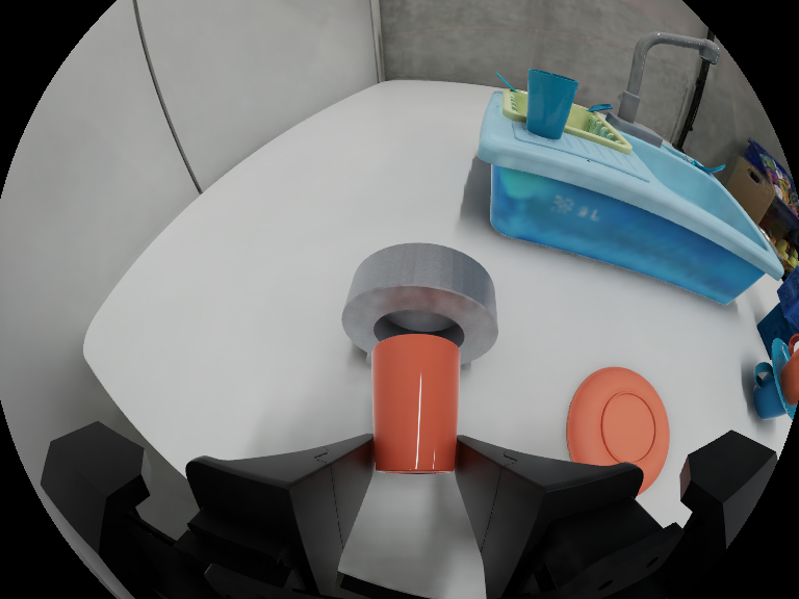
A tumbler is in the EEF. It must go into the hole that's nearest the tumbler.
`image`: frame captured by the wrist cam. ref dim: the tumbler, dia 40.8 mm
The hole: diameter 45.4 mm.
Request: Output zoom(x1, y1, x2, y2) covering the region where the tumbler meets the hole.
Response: zoom(280, 260, 550, 530)
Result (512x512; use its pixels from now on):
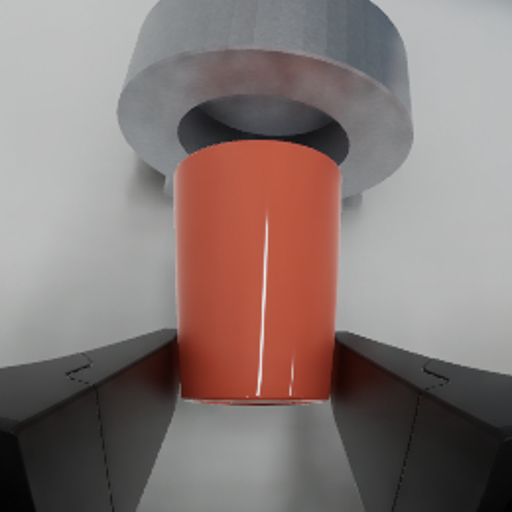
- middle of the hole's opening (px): (262, 144)
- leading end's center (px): (257, 181)
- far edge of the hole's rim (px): (258, 182)
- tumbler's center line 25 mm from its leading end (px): (257, 279)
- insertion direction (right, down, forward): [0.13, -0.79, 0.60]
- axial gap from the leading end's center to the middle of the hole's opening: 12.6 mm
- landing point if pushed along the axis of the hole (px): (262, 137)
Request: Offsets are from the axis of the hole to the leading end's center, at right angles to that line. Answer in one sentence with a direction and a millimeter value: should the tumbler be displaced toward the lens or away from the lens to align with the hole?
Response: It should be displaced 3.8 mm away from the lens.
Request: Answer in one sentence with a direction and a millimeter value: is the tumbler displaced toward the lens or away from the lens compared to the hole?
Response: It is displaced 3.8 mm toward the lens.
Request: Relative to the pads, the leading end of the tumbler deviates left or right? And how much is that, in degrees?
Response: left, 1 deg
